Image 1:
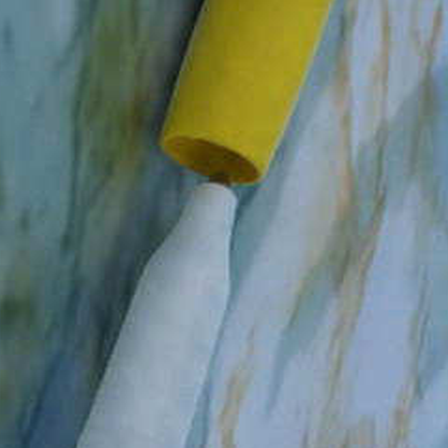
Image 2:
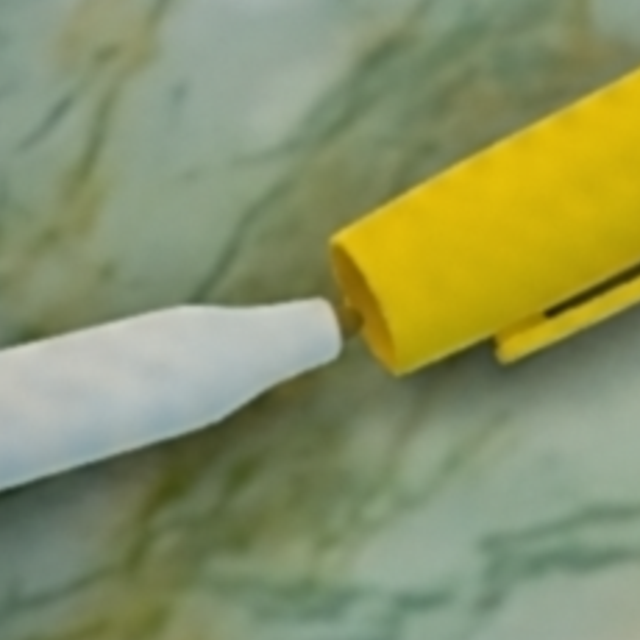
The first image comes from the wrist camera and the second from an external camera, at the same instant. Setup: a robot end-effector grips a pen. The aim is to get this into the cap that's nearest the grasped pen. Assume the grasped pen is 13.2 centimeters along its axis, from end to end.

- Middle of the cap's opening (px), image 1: (210, 160)
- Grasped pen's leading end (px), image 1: (223, 172)
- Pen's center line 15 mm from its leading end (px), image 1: (177, 309)
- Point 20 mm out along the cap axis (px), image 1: (139, 355)
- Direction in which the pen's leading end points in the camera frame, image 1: [0.30, -0.86, 0.41]
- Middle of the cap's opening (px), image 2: (364, 307)
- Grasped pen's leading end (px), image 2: (364, 317)
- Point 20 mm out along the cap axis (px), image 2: (106, 439)
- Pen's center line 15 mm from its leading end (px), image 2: (153, 377)
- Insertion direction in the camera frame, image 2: [0.88, -0.46, 0.07]
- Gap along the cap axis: 0.6 mm
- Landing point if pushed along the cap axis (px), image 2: (371, 313)
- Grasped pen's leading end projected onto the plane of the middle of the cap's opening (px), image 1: (225, 166)
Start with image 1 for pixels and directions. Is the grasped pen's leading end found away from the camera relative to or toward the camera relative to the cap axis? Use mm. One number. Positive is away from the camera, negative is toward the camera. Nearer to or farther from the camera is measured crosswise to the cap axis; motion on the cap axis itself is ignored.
0.3
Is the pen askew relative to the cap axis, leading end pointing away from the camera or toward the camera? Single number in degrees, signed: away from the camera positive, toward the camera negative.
11
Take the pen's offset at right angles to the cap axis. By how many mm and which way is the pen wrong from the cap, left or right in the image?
1.5 mm right
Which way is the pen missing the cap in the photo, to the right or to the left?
It's missing it to the right.
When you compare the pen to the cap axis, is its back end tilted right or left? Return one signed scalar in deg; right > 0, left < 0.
1
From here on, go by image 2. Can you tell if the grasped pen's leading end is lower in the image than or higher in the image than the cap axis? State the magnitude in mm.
Lower, 0.6 mm
